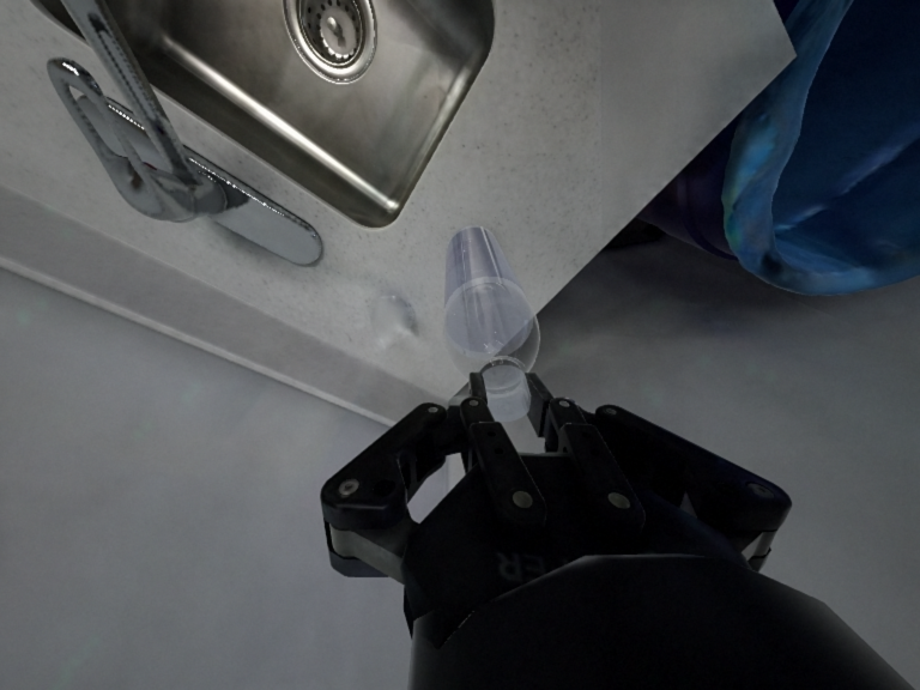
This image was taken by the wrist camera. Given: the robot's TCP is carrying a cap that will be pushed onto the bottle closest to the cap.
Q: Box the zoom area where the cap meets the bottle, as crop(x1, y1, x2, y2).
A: crop(440, 310, 560, 430)
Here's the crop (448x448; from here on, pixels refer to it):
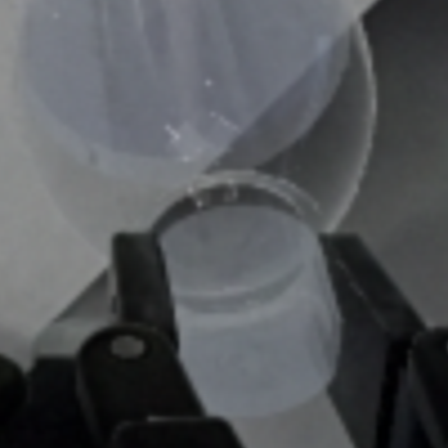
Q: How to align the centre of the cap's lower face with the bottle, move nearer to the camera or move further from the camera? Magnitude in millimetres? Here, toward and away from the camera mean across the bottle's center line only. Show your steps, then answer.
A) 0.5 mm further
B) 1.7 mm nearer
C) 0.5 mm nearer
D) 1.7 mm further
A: Leading end at (232, 273), bottle at (228, 258)
Gap along the axis ≈ 1.9 mm
Pushed straight on, it lands at (231, 265)
Its miss has a component of 7.7 px further from the camera
Scale that way ≈ 4.49 px/mm
Offset = 7.7 / 4.49 = 1.7 mm
So: B
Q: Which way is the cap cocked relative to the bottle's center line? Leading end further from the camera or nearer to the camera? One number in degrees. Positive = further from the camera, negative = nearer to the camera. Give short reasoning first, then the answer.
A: If it were straight, the cap would be seen about 44° from end-on
It's seen about 45° from end-on
Its tail end leans 45 - 44 = 1° further from the camera, so its leading end points nearer to the camera
So: -1
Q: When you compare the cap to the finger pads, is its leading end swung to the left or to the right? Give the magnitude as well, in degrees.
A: 0 degrees
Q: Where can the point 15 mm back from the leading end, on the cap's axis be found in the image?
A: (245, 343)
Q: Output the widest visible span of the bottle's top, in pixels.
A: 203 px
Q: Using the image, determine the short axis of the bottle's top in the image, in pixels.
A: 148 px
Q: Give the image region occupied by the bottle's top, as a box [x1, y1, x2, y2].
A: [127, 179, 328, 330]
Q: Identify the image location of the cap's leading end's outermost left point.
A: (144, 290)
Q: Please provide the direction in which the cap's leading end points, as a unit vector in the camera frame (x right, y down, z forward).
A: [-0.01, -0.59, 0.81]
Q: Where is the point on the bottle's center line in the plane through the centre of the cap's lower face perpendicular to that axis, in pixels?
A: (229, 266)
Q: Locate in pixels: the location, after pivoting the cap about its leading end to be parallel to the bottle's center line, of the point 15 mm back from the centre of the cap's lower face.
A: (247, 342)
